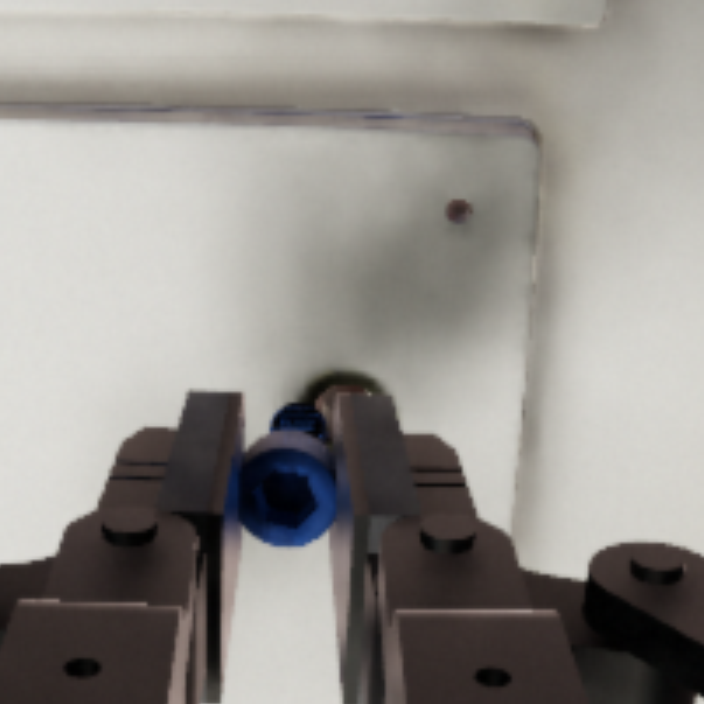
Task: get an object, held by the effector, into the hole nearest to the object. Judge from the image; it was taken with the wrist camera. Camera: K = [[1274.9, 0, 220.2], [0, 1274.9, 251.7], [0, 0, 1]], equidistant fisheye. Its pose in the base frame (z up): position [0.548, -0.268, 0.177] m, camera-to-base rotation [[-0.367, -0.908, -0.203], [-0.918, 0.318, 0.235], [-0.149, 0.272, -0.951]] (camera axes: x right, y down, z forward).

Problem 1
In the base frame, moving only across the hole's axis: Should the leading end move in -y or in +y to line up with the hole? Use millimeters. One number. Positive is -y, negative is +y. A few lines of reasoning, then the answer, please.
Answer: Move right ≈ 6.1 mm, along [-0.50, -0.87, 0.00]
Move away from the camera ≈ -2.9 mm, along [-0.87, 0.50, 0.00]
y: 6.1 × -0.87 + -2.9 × 0.5 = -6.8 mm
=> +6.8
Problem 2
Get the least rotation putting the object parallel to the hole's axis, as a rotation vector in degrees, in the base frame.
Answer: [-4, -6, 0]
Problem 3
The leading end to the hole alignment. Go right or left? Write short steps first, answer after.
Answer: Leading end at (299, 428), hole at (346, 415)
Gap along the axis ≈ 0.7 mm
Pushed straight in, it lands at (299, 426)
Its miss has a component of 44.1 px left
Scale that way ≈ 7.26 px/mm
Offset = 44.1 / 7.26 = 6.1 mm
=> right
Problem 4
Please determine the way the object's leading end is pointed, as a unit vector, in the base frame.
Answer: [-0.10, 0.07, -0.99]
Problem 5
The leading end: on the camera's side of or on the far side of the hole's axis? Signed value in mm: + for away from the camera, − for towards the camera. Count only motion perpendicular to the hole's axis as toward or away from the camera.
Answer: +2.9
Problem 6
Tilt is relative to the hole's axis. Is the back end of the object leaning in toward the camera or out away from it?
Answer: toward
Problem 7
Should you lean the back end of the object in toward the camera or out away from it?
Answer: away
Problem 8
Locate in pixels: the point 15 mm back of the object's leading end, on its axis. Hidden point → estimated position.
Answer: (292, 463)
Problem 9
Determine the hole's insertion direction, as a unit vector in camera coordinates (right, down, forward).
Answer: [0.15, -0.27, 0.95]
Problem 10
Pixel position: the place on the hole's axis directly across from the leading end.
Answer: (346, 417)
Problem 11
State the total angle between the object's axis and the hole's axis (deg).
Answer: 7
